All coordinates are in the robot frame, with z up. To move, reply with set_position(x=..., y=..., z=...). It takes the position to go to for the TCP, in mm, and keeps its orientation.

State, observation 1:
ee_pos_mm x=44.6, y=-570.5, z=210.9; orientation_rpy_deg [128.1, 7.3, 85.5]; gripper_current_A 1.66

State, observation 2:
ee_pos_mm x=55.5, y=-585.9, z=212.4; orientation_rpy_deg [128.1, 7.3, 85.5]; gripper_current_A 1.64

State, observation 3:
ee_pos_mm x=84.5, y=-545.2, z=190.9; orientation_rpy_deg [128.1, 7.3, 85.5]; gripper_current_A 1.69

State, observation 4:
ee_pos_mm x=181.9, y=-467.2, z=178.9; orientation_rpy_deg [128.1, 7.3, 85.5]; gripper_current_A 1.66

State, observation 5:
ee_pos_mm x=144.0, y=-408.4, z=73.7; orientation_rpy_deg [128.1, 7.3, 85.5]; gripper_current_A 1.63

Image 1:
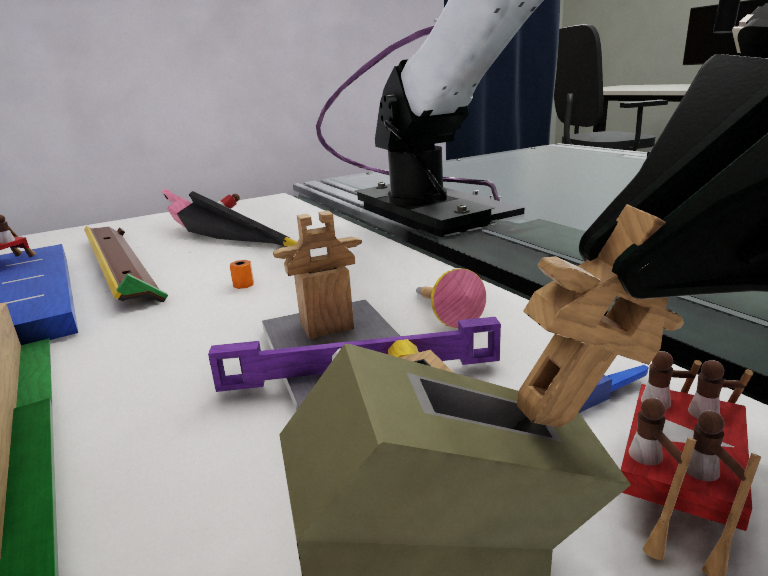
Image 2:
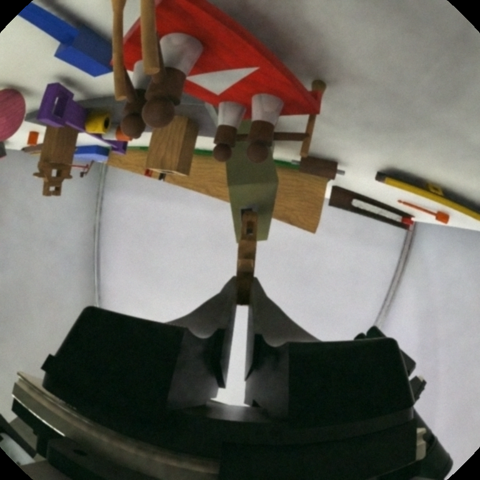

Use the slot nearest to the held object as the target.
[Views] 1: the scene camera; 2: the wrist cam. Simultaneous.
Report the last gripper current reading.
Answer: 1.63 A

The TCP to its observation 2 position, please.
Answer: set_position(x=55.5, y=-585.9, z=212.4)
